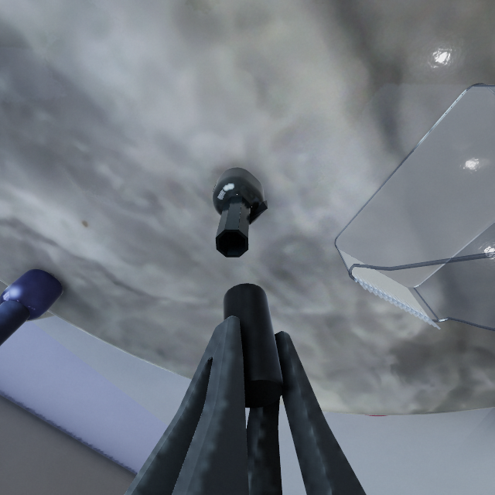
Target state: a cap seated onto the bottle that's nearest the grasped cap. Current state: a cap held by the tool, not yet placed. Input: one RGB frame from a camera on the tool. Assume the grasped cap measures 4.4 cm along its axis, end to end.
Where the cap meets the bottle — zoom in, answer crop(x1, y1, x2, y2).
crop(70, 120, 370, 420)
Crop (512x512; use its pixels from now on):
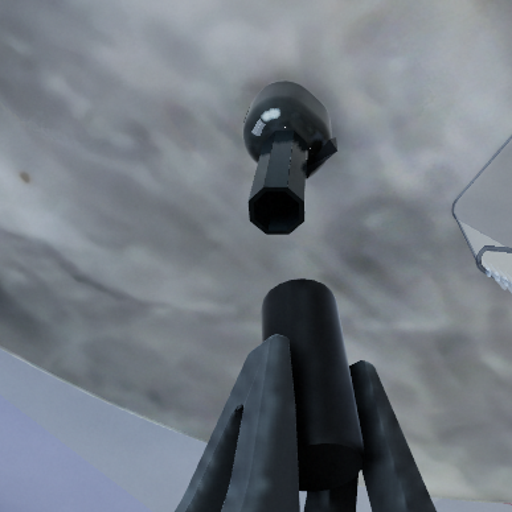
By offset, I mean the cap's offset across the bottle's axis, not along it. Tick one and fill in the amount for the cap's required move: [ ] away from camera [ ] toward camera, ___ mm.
Toward camera, 22.2 mm
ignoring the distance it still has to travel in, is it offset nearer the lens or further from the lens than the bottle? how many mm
further from the lens, 22.2 mm
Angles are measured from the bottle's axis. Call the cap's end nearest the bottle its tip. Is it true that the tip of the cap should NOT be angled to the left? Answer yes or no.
yes
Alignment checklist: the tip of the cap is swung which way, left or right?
left
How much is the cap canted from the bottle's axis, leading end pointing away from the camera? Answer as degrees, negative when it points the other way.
-2
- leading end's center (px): (298, 307)
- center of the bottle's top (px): (276, 211)
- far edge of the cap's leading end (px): (295, 334)
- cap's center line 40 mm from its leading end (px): (316, 448)
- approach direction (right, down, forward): [0.03, -0.52, 0.86]
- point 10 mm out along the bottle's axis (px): (273, 231)
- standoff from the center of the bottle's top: 12.2 mm
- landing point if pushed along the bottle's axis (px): (300, 279)
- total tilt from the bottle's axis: 7°
